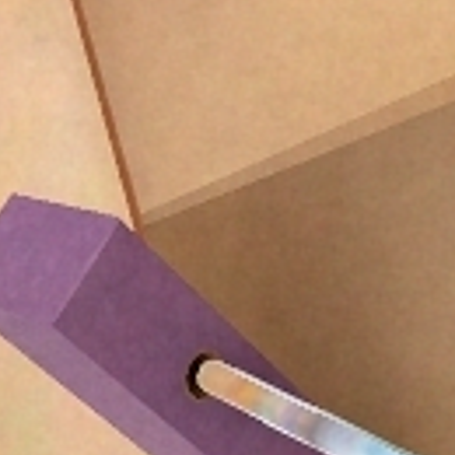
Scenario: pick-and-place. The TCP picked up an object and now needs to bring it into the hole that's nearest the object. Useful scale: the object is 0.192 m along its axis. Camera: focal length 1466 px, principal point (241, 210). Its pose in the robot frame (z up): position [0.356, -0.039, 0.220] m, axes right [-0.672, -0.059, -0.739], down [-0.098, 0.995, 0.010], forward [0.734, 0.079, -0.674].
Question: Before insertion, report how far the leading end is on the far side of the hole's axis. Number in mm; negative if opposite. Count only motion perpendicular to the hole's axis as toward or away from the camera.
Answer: +0.2
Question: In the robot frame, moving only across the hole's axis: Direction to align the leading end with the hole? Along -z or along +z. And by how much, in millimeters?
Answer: 0.3 mm +z
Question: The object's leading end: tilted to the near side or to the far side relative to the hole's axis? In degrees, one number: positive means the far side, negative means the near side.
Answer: +18
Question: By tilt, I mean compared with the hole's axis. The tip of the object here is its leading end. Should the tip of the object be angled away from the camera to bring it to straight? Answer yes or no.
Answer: no
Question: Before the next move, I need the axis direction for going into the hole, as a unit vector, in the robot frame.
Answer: [1.00, -0.03, 0.00]
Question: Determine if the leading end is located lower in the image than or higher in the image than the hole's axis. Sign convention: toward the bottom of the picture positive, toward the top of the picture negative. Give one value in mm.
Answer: -0.5
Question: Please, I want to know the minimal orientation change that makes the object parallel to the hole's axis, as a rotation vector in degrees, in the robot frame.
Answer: [-1, -18, -2]
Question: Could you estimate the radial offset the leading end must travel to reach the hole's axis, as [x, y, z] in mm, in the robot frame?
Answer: [0.0, 0.4, 0.3]
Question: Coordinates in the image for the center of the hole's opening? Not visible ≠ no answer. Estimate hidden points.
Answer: (204, 375)
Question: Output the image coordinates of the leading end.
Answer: (208, 374)
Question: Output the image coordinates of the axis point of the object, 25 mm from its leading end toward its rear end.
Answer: (262, 400)
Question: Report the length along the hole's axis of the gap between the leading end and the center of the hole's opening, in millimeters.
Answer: 1.0
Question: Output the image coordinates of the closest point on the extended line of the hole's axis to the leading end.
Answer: (207, 376)
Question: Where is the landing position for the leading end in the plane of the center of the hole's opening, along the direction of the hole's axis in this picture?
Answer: (205, 373)
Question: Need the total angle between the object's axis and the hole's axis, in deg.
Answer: 18
